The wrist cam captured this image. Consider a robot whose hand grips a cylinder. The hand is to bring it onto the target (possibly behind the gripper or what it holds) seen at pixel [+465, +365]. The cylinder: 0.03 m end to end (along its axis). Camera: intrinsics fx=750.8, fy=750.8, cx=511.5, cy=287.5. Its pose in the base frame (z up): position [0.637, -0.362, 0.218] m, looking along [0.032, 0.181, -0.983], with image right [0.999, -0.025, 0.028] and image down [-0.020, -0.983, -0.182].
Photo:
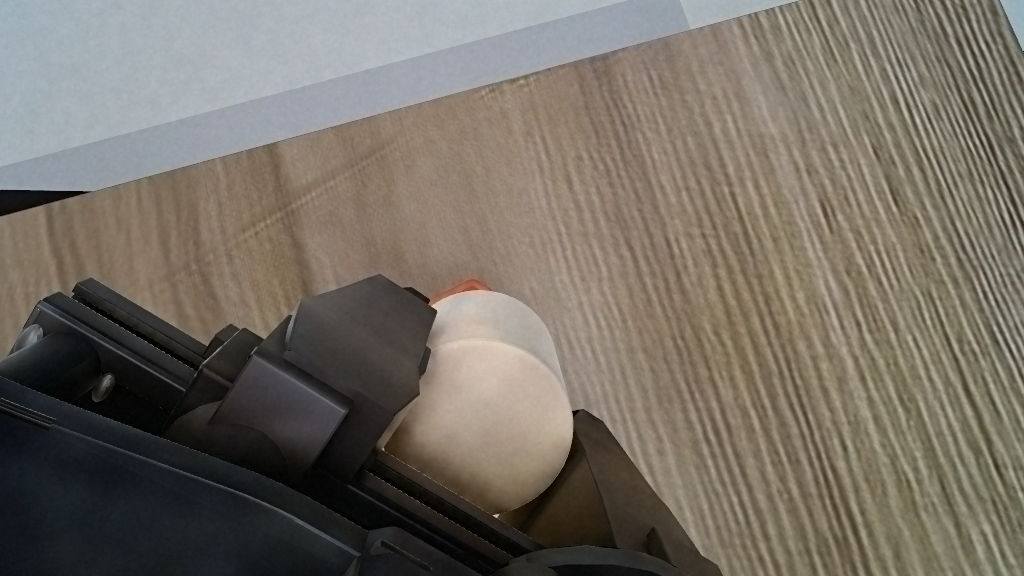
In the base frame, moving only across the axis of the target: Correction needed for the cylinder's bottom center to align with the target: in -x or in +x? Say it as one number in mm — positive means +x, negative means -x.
-3.7

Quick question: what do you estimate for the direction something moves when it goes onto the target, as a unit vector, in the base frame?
[0.00, 0.00, -1.00]

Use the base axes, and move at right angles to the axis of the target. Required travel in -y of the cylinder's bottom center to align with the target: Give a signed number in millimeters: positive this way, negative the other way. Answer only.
-2.7

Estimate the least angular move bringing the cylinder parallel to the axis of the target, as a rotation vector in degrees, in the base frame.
[-24, -1, 0]

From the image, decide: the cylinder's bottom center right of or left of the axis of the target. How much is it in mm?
Right, 3.8 mm

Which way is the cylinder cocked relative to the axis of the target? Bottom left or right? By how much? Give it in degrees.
Left, 1 degree

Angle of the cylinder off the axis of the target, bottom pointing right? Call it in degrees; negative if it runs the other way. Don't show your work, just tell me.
-1

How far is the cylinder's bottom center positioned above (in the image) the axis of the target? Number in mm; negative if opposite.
-2.6

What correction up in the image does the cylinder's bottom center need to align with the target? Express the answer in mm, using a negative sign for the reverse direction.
+2.6

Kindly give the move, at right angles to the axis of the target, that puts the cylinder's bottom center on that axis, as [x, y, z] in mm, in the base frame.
[-3.7, 2.7, 0.0]

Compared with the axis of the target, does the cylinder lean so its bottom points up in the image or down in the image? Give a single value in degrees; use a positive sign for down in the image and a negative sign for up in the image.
-24

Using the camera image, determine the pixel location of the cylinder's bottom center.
(479, 364)

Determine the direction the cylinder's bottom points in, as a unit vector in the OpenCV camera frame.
[-0.05, -0.24, 0.97]

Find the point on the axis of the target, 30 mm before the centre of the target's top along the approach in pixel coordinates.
(460, 353)

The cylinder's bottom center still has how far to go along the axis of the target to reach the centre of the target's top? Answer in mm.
Can't tell exactly when looking along the axis: roughly 23 to 41 mm. A side view would settle it.

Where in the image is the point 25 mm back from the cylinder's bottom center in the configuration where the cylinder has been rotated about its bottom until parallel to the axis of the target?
(476, 350)
